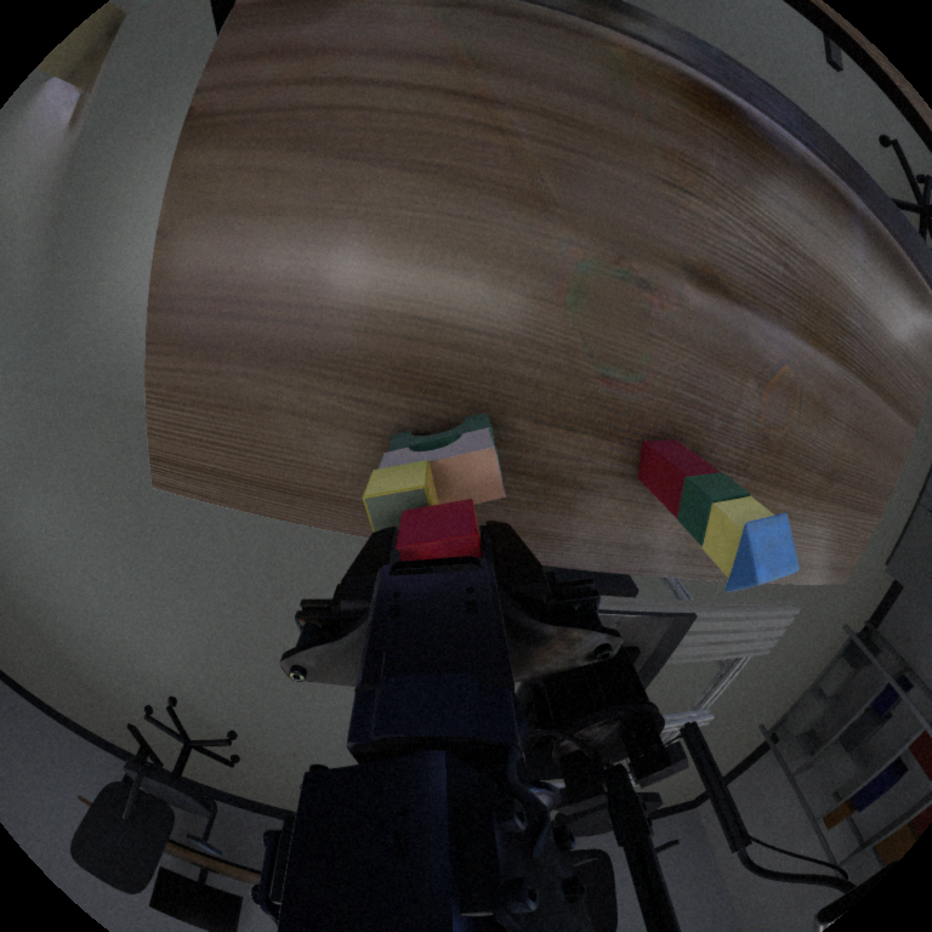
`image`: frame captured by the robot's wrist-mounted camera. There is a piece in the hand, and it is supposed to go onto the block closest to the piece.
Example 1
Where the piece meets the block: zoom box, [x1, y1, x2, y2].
[310, 420, 550, 660]
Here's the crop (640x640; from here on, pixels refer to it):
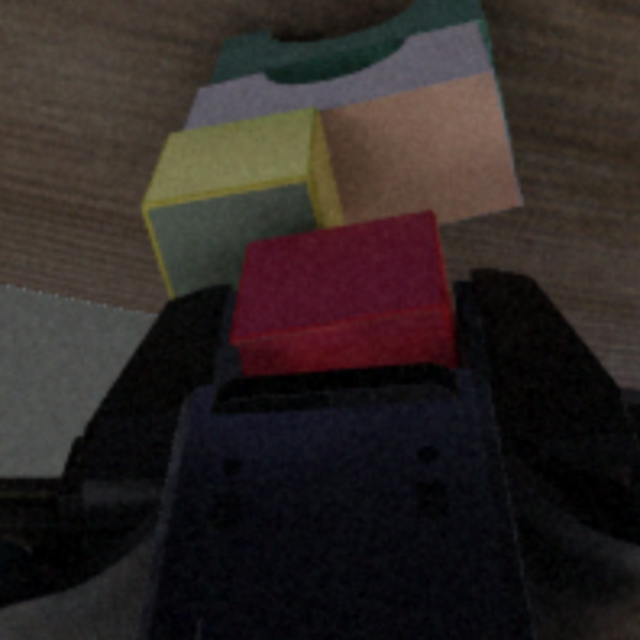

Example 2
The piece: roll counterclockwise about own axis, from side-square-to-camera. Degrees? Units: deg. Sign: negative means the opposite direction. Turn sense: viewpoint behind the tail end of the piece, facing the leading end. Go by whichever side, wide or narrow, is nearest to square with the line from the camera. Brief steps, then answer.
Across its leading end, its midline runs from (266, 314) to (449, 283)
Square to the camera, that would run from (264, 299) to (450, 299)
So it's rolled about 11° counterclockwise
=> 11

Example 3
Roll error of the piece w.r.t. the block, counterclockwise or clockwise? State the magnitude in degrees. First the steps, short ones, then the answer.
Across its leading end, its midline runs from (266, 314) to (449, 283)
Matched to the block, that would run from (266, 314) to (449, 283)
So it's rolled about 0°
=> 0 degrees

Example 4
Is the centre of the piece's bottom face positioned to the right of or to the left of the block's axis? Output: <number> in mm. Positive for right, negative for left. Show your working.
Leading end at (357, 299), block at (245, 268)
Gap along the axis ≈ 5.2 mm
Pushed straight on, it lands at (357, 283)
Its miss has a component of 112.2 px right
Scale that way ≈ 5.97 px/mm
Offset = 112.2 / 5.97 = 18.8 mm
=> 18.8

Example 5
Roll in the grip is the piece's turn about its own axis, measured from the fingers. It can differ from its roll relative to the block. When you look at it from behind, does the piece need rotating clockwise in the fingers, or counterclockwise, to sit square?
clockwise

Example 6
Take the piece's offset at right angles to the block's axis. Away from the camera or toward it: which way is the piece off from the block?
away

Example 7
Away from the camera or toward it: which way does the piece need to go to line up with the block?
toward

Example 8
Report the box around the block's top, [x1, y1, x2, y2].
[137, 174, 349, 352]

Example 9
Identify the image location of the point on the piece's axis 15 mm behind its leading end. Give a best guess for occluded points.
(357, 349)

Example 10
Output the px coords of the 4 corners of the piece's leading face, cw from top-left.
(246, 240), (434, 206), (462, 354), (286, 383)

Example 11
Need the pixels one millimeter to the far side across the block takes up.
5.1

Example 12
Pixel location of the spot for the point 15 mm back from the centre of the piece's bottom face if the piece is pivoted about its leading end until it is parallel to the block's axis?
(357, 352)
